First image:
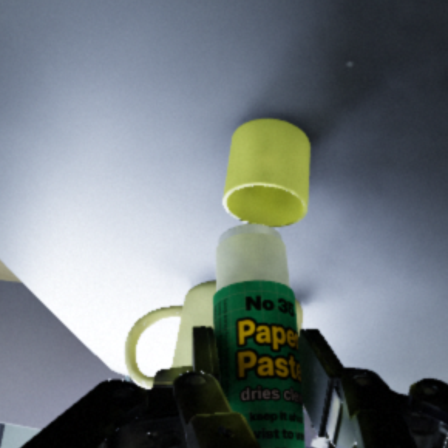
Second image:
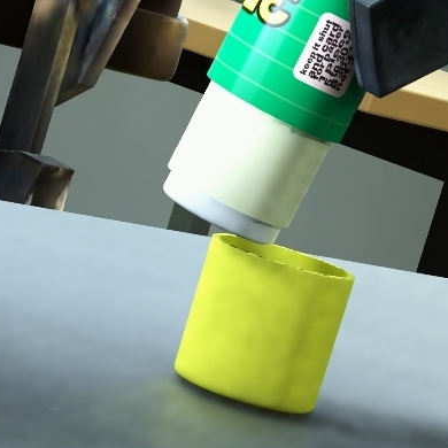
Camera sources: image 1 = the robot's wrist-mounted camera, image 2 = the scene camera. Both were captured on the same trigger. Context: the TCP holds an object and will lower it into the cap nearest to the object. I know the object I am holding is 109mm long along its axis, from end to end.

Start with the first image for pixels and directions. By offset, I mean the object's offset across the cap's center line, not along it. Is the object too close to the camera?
No.

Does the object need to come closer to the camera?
Yes.

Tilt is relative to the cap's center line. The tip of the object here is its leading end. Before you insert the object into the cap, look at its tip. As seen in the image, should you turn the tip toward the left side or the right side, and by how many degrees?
The right side, 9 degrees

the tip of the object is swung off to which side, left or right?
left

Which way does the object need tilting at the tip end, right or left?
Right

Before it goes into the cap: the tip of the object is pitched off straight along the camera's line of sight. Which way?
Away from the lens

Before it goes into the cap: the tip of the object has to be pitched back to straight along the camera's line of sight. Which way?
Toward the lens

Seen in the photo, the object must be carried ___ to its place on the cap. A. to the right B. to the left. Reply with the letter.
A

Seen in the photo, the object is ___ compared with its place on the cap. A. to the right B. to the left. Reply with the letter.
B
